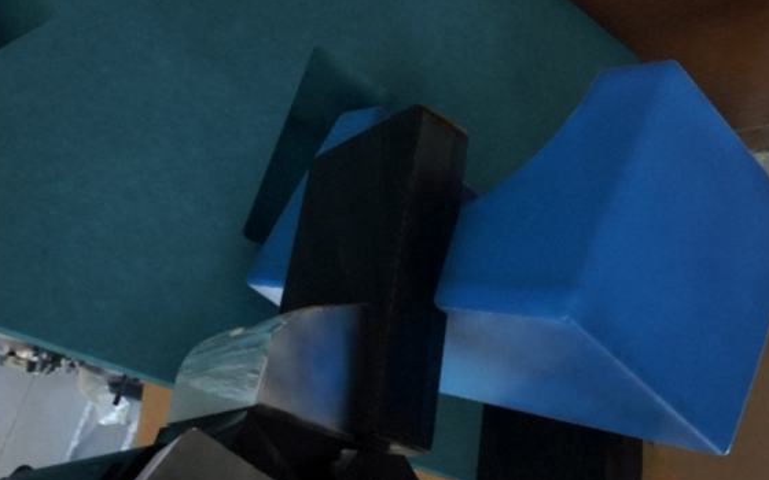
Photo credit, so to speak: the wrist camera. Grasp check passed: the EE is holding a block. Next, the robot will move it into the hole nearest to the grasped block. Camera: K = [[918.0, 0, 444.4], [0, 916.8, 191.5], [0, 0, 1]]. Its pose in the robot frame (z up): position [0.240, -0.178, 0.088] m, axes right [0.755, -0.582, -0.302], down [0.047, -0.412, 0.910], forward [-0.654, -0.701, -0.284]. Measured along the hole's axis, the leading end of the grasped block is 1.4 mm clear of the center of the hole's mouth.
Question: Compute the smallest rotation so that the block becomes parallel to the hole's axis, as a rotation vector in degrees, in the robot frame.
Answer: [0, 0, 0]
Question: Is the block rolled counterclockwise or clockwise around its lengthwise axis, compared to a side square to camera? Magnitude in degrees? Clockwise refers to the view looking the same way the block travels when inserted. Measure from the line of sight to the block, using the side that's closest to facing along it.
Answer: 31 deg clockwise
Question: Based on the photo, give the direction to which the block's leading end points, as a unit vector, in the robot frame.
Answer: [-0.98, -0.19, 0.00]
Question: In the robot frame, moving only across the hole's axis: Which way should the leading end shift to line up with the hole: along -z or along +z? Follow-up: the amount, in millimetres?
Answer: 9.4 mm -z
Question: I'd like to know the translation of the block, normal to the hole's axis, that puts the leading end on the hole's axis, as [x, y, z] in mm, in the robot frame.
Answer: [-0.7, 3.7, -9.4]
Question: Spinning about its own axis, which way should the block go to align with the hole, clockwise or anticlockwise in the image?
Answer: It should go anticlockwise.
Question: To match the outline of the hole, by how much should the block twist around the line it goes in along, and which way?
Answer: Anticlockwise, 10°.
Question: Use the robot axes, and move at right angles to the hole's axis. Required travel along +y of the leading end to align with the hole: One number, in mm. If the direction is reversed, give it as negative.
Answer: +3.7
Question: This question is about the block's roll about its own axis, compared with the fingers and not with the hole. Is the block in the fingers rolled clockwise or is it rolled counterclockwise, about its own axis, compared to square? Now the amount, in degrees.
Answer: 11 deg clockwise
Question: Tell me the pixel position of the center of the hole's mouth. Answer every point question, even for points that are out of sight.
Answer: (359, 180)
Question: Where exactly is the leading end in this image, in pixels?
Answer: (362, 247)
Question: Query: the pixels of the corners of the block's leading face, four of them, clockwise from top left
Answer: (340, 111), (465, 219), (384, 380), (239, 281)
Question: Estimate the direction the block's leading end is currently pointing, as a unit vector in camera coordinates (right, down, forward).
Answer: [-0.63, 0.03, 0.77]
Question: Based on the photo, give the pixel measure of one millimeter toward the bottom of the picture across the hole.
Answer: 6.6
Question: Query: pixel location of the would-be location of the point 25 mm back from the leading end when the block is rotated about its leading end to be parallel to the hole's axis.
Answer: (472, 250)
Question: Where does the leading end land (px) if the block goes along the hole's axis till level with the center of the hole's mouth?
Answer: (357, 247)
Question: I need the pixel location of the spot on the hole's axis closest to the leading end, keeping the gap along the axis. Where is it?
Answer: (364, 180)
